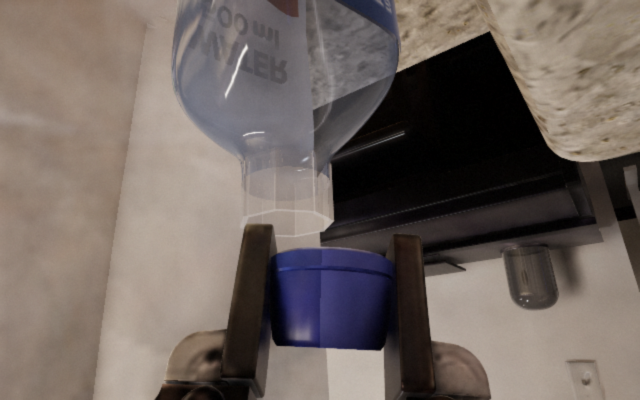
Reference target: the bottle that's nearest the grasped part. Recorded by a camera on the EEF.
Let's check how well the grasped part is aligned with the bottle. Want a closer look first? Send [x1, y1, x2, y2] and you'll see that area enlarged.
[140, 100, 440, 400]
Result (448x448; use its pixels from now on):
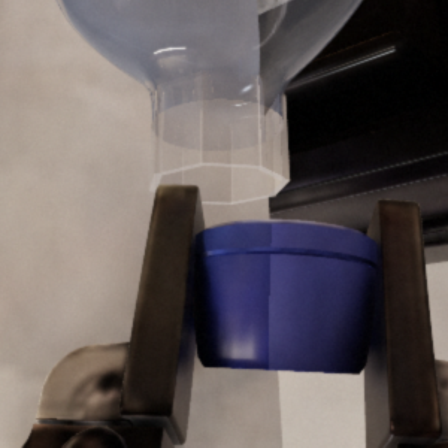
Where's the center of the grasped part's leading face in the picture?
(285, 239)
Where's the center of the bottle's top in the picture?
(219, 185)
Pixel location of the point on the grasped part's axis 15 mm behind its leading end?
(282, 328)
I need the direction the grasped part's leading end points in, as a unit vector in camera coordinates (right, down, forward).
[0.05, -0.94, 0.34]
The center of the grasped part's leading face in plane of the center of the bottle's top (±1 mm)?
no
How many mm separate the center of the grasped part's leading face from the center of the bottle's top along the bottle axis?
11.0 mm
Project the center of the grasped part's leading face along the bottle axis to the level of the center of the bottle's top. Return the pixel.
(282, 178)
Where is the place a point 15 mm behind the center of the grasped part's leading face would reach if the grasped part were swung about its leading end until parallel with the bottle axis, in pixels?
(290, 328)
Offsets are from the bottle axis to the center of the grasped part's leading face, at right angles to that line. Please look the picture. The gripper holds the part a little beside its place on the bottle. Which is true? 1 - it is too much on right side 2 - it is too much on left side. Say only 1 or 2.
1
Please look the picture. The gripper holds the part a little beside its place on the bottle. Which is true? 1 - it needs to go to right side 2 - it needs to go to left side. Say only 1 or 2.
2
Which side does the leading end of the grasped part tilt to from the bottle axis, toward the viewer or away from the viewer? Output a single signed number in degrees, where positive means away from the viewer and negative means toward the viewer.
-0.6
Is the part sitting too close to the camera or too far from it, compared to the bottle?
Too close
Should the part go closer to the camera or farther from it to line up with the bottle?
Farther
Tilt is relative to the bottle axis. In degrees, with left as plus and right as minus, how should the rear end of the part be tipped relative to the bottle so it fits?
-4.7°
